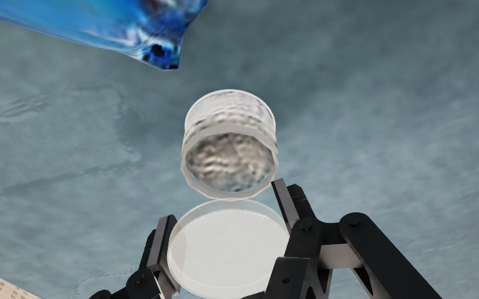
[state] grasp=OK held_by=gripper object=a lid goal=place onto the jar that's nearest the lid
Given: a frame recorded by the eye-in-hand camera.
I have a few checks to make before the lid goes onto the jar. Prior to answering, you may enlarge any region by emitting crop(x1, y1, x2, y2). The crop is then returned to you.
crop(110, 69, 340, 299)
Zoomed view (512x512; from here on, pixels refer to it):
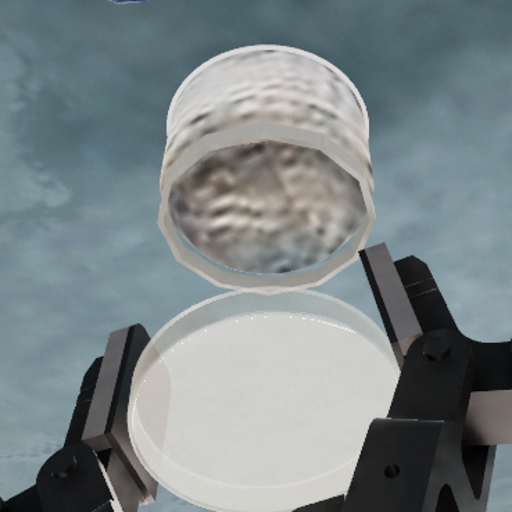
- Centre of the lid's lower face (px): (267,396)
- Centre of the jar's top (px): (266,221)
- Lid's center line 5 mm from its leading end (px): (268,413)
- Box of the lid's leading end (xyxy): [131, 286, 400, 488]
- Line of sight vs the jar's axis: 43 degrees
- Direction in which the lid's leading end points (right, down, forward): [-0.08, -0.48, 0.88]
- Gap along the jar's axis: 36.9 mm
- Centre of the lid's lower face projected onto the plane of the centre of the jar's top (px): (269,271)
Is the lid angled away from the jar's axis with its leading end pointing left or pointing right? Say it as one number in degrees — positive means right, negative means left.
-4
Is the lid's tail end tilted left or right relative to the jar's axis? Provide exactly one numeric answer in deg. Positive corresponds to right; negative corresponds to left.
+4
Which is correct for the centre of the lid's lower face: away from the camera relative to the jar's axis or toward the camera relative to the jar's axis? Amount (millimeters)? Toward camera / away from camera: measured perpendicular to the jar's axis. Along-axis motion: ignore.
17.4 mm away
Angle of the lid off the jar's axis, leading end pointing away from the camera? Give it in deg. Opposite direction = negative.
+11
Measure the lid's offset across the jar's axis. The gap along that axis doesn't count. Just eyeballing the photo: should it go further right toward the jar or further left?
It should go further left.
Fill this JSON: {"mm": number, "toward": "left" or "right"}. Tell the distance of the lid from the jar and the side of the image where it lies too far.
{"mm": 0.8, "toward": "right"}
